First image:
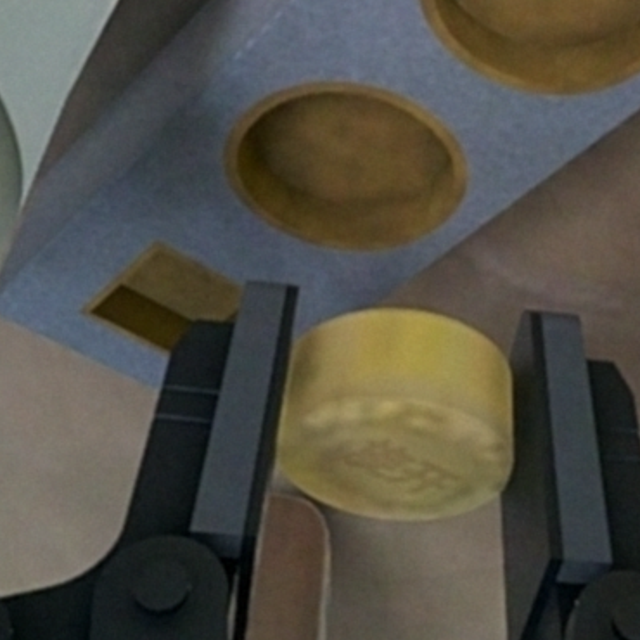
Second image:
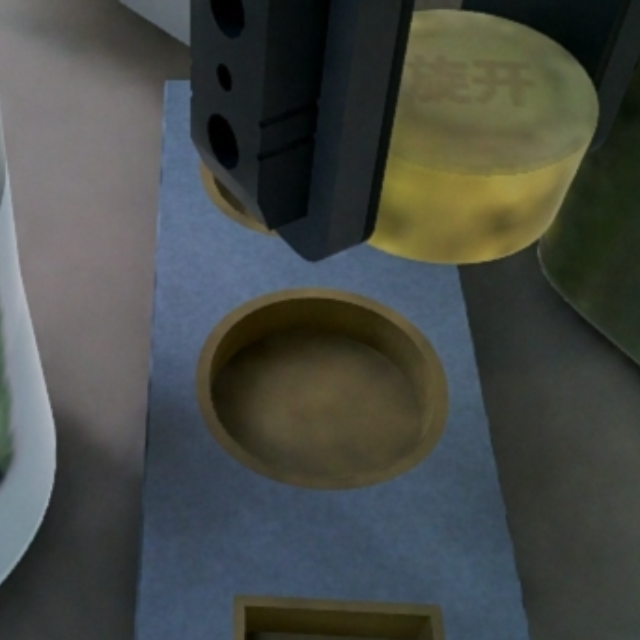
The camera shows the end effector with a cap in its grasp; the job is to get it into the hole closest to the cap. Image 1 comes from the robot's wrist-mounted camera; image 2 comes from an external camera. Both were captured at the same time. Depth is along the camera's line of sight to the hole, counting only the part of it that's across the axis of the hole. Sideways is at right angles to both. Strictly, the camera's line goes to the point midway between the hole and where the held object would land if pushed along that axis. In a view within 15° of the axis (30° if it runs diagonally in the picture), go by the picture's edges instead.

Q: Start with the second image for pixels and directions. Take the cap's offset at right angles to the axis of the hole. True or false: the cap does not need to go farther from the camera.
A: True

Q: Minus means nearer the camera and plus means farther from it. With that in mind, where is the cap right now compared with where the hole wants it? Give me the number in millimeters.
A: +9 mm

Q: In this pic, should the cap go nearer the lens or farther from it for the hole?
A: Nearer

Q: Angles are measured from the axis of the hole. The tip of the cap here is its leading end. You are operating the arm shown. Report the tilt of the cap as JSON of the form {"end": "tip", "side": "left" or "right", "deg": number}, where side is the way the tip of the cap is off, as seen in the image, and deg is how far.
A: {"end": "tip", "side": "left", "deg": 2}

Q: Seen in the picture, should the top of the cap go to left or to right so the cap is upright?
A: left

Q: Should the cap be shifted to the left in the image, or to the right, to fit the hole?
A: It should be shifted to the left.

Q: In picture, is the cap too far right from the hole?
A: Yes

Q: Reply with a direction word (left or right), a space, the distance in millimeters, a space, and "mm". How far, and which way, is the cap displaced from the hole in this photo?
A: right 7 mm
